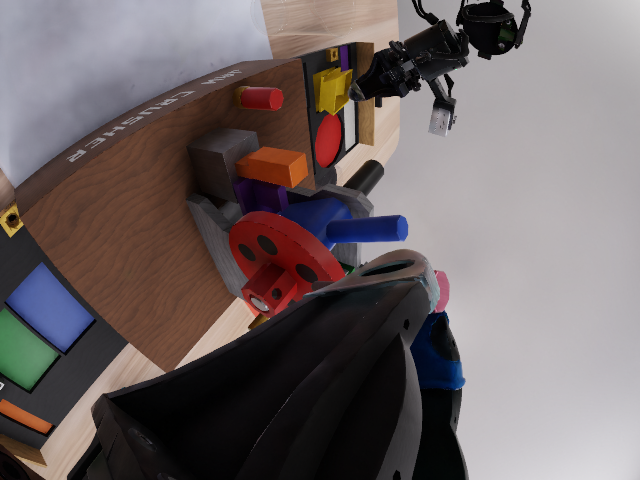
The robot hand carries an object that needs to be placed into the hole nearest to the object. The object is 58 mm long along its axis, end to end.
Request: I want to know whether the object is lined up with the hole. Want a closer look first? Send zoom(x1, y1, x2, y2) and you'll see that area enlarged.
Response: zoom(240, 230, 340, 330)
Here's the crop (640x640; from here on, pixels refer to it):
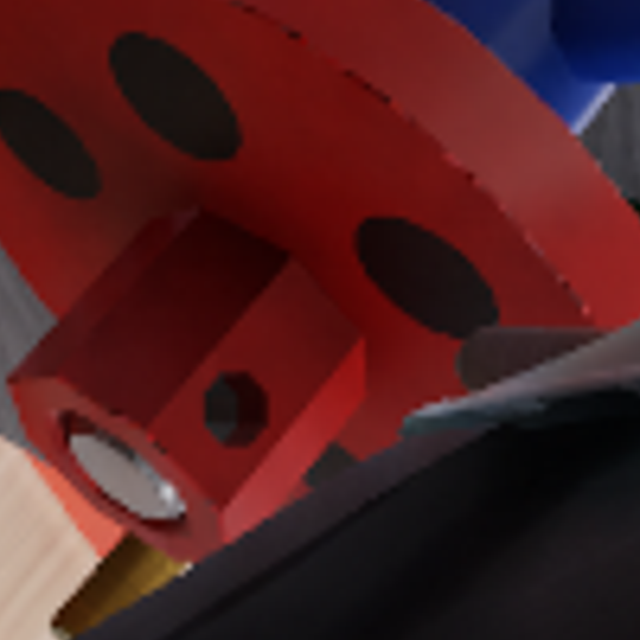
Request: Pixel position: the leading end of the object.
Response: (472, 362)
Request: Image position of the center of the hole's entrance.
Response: (235, 409)
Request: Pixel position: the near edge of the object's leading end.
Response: (444, 364)
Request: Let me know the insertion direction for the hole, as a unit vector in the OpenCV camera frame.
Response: [-0.63, 0.18, 0.75]
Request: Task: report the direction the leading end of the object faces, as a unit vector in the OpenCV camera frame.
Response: [-0.63, 0.09, 0.77]
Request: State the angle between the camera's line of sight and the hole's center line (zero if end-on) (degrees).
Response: 31°
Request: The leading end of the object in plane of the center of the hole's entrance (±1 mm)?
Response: no
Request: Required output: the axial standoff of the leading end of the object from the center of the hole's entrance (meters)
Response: 0.0293 m
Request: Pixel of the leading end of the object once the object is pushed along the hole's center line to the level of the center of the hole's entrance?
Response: (240, 382)
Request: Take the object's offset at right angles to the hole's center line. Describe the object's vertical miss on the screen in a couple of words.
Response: Too far up
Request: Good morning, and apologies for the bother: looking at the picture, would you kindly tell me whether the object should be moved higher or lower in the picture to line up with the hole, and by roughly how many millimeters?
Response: Lower, by 2.0 mm
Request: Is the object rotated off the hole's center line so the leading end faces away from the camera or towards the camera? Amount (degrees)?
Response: Unclear from this view: somewhere between 21° towards and 8° away. A closer look or another angle would help.
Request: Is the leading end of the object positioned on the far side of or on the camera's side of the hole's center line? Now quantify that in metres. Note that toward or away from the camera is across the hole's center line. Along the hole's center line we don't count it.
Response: far side, 0.0006 m
